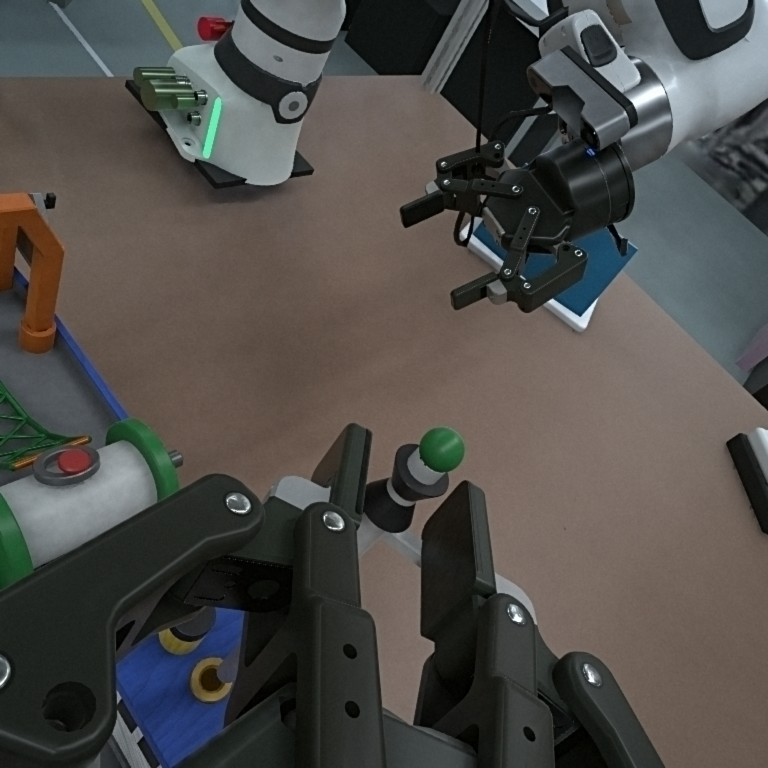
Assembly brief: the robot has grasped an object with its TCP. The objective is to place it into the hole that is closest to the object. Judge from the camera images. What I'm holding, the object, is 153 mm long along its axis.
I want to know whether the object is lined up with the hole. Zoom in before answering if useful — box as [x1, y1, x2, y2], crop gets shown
[170, 630, 270, 730]
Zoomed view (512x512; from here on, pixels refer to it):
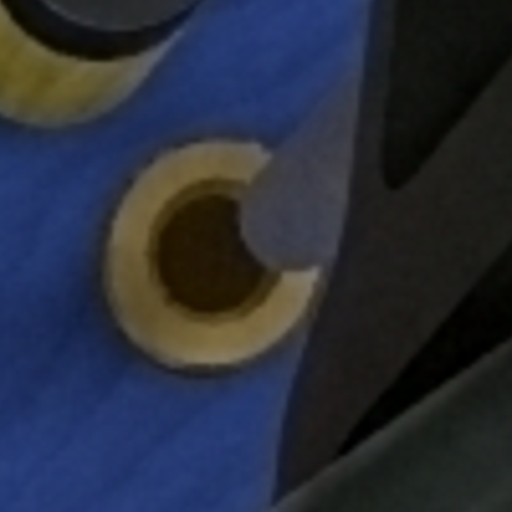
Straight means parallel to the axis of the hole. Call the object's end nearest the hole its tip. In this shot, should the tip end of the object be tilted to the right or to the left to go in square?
It should be tilted to the right.
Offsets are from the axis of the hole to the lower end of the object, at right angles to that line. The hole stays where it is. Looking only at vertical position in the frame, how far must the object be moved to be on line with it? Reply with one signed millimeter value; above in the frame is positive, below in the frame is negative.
+1.4 mm
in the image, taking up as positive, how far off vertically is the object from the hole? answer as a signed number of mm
-1.4 mm
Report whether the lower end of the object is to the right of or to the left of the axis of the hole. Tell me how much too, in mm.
Right, 1.8 mm
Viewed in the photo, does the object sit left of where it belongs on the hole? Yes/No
No
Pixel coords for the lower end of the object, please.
x=283, y=225
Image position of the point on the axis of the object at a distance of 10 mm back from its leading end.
x=332, y=173
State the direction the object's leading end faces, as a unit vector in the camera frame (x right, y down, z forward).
[-0.50, 0.63, 0.60]
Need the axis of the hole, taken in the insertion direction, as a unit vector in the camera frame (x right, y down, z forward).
[-0.45, 0.59, 0.67]
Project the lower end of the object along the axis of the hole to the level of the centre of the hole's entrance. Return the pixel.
x=236, y=273
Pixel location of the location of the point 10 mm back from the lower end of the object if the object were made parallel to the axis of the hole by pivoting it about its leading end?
x=323, y=183
